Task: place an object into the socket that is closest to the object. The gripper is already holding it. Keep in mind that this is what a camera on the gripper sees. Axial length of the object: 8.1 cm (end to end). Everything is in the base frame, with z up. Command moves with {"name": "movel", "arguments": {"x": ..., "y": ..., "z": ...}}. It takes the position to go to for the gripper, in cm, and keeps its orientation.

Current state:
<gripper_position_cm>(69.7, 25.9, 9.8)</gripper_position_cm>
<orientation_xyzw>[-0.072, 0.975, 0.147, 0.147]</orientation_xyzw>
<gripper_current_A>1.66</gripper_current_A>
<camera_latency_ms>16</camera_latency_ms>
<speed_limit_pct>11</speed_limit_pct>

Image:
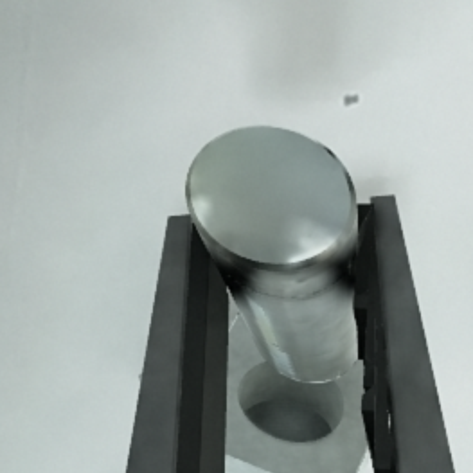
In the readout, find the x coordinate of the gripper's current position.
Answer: 69.7 cm

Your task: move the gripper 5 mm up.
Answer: {"name": "movel", "arguments": {"x": 69.7, "y": 25.9, "z": 10.3}}
